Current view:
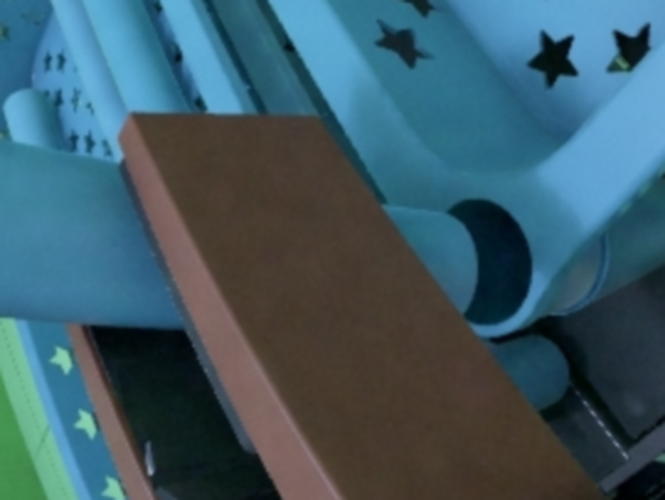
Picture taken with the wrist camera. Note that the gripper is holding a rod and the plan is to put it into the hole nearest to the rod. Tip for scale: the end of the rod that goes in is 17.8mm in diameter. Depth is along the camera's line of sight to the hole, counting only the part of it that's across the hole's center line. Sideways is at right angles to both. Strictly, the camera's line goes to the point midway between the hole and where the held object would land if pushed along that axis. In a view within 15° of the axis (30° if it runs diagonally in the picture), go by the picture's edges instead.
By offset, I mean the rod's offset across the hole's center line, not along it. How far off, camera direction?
4 mm too far from the camera.
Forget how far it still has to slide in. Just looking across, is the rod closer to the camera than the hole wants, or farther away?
farther away
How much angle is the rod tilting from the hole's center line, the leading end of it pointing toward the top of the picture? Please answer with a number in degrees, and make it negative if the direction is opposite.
-11
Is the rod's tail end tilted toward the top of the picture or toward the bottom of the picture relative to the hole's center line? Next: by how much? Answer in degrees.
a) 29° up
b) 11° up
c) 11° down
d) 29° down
b
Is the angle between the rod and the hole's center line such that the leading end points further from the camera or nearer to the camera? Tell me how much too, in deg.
6° nearer
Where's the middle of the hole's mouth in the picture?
[477, 262]
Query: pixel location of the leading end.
[442, 270]
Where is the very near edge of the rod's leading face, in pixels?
[482, 261]
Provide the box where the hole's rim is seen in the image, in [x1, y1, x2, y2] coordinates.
[430, 198, 530, 325]
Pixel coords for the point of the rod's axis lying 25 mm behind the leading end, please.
[298, 262]
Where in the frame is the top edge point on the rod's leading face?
[438, 213]
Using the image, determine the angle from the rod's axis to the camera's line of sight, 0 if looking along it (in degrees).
49
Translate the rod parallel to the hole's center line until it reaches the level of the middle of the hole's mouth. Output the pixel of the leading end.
[458, 267]
